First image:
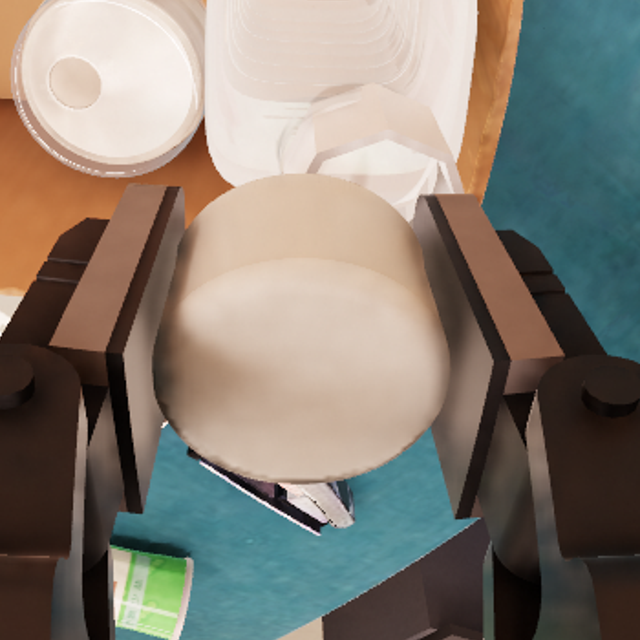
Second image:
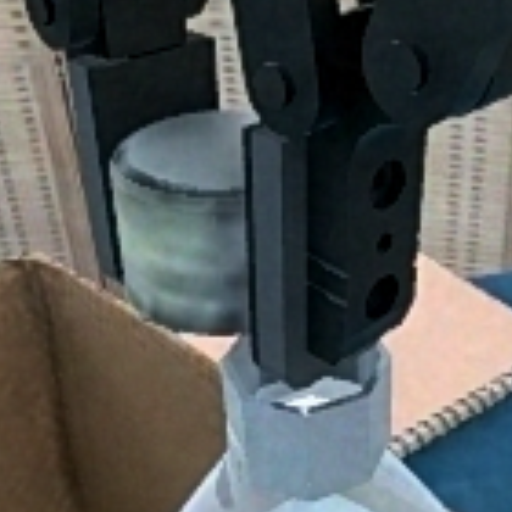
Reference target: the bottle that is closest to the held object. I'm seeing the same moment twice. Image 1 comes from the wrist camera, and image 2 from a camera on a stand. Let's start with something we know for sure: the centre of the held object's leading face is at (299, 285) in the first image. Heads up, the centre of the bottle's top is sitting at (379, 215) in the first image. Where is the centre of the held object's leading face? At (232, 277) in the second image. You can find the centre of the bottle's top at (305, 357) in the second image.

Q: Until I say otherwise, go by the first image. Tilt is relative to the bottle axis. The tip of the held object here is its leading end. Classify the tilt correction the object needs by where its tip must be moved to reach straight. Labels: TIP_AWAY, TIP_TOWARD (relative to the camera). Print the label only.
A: TIP_TOWARD

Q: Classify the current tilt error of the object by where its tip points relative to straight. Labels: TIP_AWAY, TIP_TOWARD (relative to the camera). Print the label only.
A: TIP_AWAY

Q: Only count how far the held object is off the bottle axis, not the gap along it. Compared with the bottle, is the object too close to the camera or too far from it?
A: Too far

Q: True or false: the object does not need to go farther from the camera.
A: True

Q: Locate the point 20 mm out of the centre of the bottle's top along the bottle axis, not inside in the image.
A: (397, 302)

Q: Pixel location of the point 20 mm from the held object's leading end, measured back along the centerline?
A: (301, 388)

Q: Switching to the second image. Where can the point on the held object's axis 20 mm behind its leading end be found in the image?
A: (223, 154)

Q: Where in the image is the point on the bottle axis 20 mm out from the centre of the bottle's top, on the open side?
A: (297, 246)

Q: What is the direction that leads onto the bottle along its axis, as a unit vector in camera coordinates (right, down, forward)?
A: [0.04, 0.83, 0.56]

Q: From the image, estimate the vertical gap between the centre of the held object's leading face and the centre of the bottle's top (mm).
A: 12 mm

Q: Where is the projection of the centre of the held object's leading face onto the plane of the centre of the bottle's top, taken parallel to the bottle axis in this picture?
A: (239, 339)

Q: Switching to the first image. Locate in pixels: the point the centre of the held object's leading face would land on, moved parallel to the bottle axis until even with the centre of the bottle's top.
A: (298, 236)

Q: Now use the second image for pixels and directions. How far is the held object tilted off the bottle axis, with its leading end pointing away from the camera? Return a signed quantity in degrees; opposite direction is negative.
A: -2

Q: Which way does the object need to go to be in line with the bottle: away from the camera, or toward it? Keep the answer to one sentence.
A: It needs to go toward the camera.

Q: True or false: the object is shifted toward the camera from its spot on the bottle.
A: False
